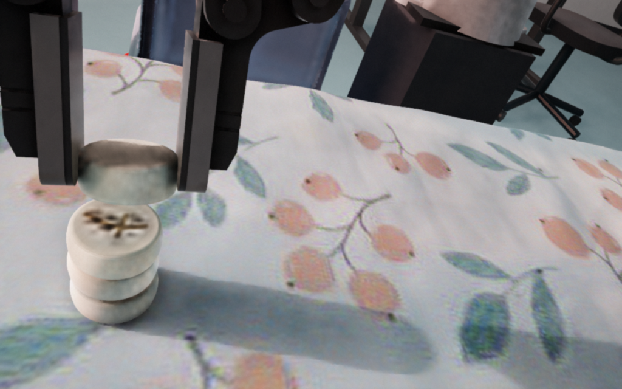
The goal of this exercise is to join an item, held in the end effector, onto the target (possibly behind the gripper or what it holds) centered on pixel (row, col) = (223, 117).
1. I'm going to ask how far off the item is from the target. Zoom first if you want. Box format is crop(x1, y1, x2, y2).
crop(10, 90, 230, 310)
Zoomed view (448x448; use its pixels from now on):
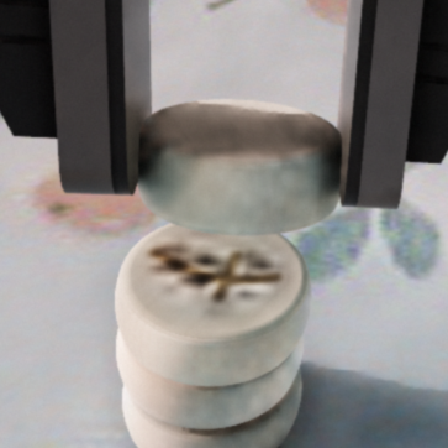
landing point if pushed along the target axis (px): [238, 262]
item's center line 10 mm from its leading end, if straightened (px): [247, 139]
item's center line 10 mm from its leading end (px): [245, 127]
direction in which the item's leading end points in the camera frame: [-0.17, 0.91, 0.37]
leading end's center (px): [243, 200]
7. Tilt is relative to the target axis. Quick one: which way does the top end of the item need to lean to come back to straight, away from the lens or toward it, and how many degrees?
Toward the lens, 19°
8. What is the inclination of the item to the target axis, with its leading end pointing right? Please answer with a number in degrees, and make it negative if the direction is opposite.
2
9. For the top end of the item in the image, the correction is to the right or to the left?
right
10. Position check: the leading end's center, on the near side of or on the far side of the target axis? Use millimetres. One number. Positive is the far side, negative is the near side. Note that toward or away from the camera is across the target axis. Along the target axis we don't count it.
2
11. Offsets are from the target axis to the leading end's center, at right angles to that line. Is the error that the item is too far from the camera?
Yes
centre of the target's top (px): [218, 272]
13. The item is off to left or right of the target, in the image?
Right
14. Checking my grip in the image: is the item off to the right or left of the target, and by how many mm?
Right, 2 mm
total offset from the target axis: 3 mm
